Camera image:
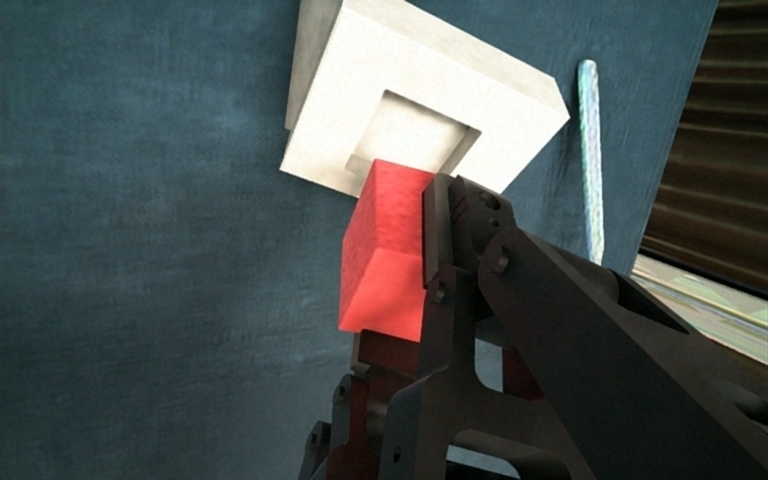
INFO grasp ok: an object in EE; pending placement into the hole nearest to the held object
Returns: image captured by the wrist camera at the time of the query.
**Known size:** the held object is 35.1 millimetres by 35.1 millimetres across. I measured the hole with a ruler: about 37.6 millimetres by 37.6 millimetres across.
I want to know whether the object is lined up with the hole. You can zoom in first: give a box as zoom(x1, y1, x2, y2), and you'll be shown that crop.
zoom(190, 0, 600, 410)
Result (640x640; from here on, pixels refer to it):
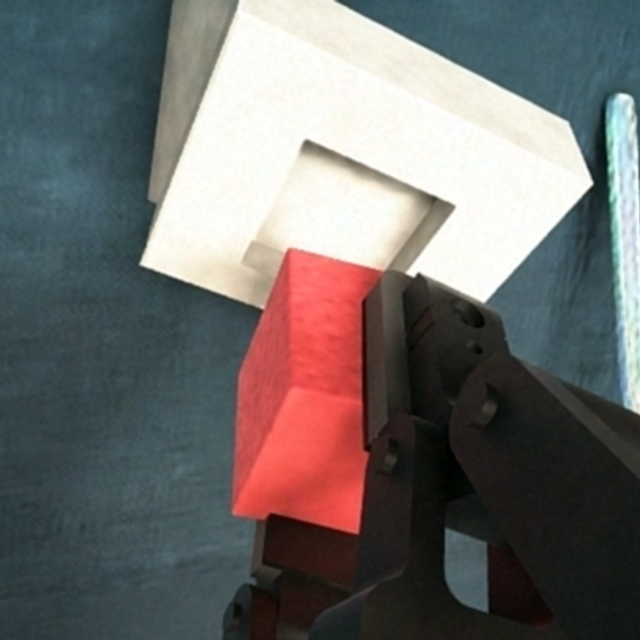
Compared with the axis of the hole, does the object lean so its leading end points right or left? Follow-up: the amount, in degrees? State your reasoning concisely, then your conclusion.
Leading end at (344, 334)
30 mm back along its center line: (355, 452)
If it were straight, that would be at (344, 457)
The difference has a component of 11.0 px right
At about 5.76 px/mm, that's 11.0 / 5.76 = 1.9 mm
Its tail end leans asin(1.9 / 30) = 4° that way, so its leading end points left
=> 4° left
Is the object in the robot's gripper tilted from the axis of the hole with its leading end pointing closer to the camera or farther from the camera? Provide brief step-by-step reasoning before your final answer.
If it were straight, the object would be seen about 45° from end-on
It's seen about 43° from end-on
Its tail end leans 45 - 43 = 2° closer to the camera, so its leading end points farther from the camera
=> farther
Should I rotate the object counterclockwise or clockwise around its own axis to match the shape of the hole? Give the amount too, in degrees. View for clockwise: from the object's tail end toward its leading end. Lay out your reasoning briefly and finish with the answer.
Across its leading end, its midline runs from (260, 315) to (422, 352)
Matched to the hole, that would run from (264, 307) to (418, 359)
So it's rolled about 7° counterclockwise
=> 7° clockwise
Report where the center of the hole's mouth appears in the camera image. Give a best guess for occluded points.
(343, 236)
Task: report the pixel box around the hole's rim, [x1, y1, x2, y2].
[239, 137, 457, 314]
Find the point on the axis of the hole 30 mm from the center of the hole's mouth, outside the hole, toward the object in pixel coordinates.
(343, 327)
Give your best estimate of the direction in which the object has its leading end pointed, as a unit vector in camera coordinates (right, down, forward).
[-0.03, -0.72, 0.69]
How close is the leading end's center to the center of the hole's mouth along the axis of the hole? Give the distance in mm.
32.4 mm
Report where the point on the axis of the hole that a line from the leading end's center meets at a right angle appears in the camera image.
(343, 335)
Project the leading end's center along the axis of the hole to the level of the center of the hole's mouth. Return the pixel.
(343, 235)
